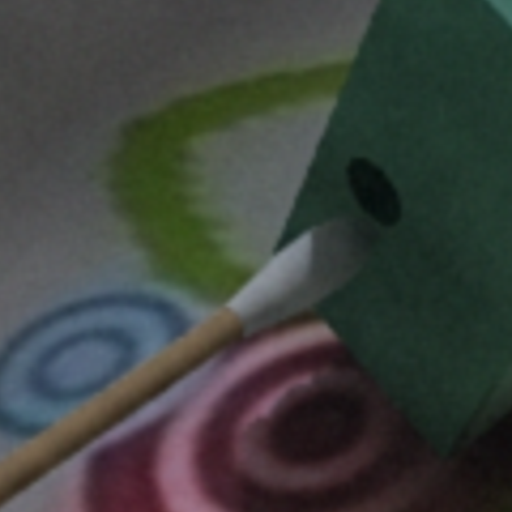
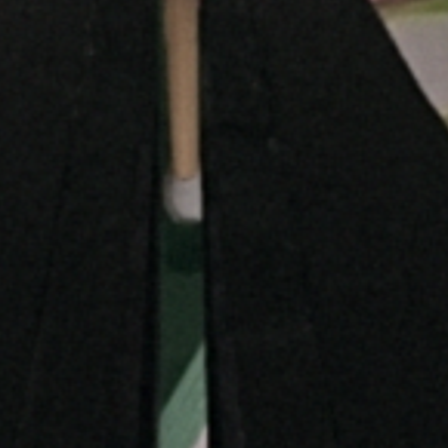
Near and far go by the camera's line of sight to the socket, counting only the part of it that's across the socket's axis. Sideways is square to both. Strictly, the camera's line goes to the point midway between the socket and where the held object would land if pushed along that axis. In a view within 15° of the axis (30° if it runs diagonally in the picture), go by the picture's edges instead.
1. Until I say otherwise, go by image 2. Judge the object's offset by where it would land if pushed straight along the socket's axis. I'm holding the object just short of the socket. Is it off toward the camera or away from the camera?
It's off away from the camera.
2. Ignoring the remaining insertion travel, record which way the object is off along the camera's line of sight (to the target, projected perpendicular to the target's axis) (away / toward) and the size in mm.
Away, 2.4 mm
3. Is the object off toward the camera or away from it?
away
